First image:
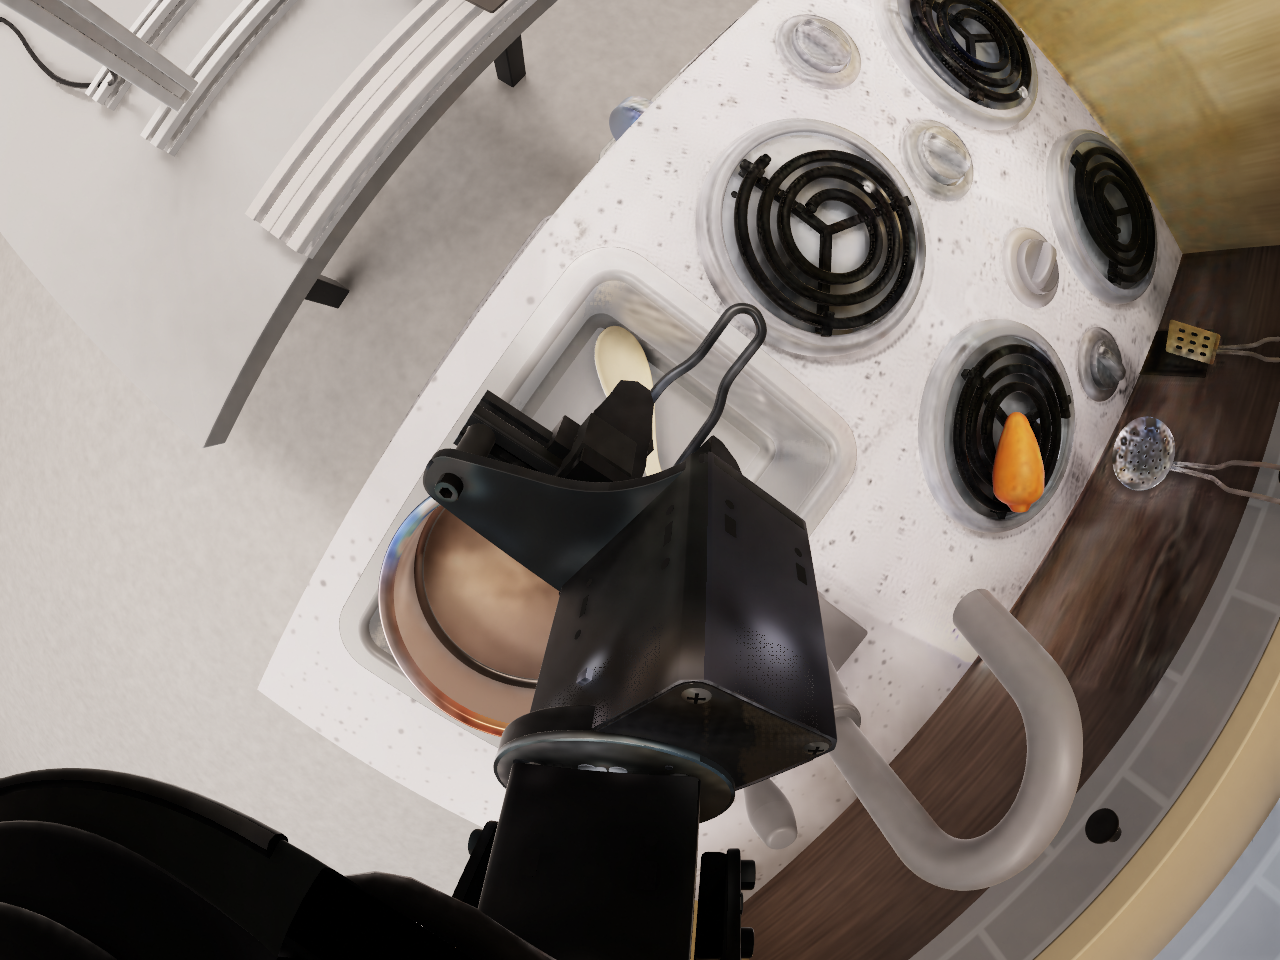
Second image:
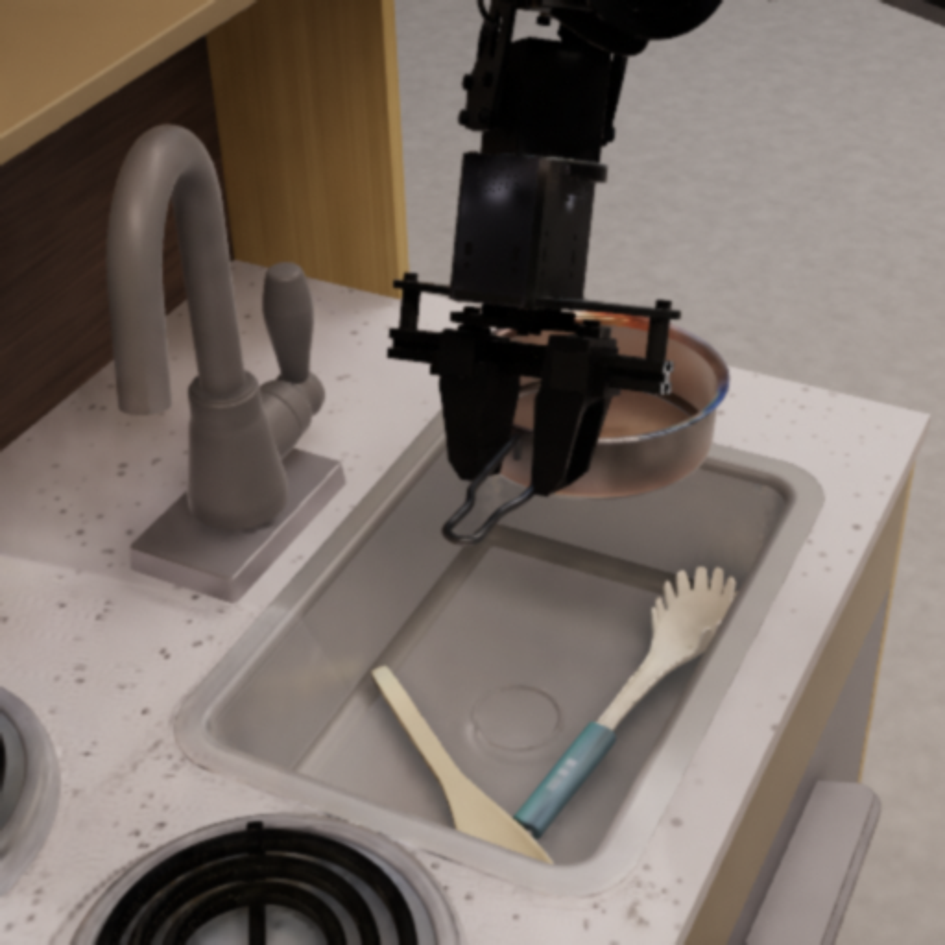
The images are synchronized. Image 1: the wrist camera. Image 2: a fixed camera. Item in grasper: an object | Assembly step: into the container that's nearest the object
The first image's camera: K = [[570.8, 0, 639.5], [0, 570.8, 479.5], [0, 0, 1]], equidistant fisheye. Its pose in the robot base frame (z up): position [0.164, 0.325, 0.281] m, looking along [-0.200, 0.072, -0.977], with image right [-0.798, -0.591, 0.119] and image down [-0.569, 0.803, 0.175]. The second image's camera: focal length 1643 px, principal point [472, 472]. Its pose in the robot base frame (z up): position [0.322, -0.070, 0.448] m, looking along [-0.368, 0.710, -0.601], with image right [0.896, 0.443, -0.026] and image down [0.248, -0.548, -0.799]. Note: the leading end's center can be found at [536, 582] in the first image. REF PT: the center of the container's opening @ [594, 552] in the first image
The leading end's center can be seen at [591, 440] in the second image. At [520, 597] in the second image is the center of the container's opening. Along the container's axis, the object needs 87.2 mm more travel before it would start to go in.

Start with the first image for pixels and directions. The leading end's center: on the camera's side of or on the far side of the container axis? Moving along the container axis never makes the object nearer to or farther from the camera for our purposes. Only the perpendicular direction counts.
camera's side

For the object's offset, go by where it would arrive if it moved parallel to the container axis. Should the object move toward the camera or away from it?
away

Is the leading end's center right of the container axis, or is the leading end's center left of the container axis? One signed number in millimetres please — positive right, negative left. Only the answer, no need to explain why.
-24.5

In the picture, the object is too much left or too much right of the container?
Too much left

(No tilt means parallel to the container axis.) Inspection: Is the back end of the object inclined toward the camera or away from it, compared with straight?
The back end is inclined 5° away from the camera.
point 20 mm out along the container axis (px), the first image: [596, 564]
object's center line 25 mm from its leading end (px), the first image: [530, 615]
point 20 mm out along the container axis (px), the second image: [520, 559]
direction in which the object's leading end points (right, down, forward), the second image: [0.01, 0.85, 0.53]
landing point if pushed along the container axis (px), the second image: [587, 615]
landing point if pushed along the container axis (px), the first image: [546, 521]
